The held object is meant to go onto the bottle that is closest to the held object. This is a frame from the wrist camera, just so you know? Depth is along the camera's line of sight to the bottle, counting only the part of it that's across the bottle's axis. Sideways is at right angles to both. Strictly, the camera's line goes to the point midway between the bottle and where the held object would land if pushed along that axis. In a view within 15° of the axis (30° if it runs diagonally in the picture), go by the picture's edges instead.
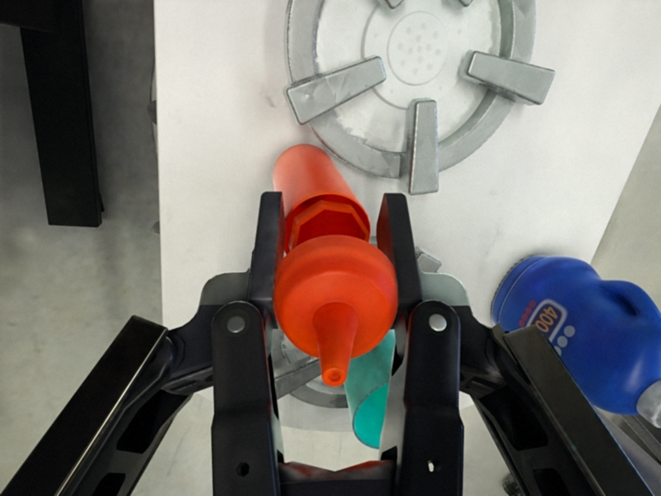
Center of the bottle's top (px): x=331, y=243
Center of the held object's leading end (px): x=335, y=291
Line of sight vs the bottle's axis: 26°
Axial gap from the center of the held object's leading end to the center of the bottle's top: 33 mm
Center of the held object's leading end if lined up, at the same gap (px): x=355, y=288
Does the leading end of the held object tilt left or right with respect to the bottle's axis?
Right
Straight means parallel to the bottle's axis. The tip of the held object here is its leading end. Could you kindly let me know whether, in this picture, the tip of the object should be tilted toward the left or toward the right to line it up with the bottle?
The tip should be tilted toward the left.
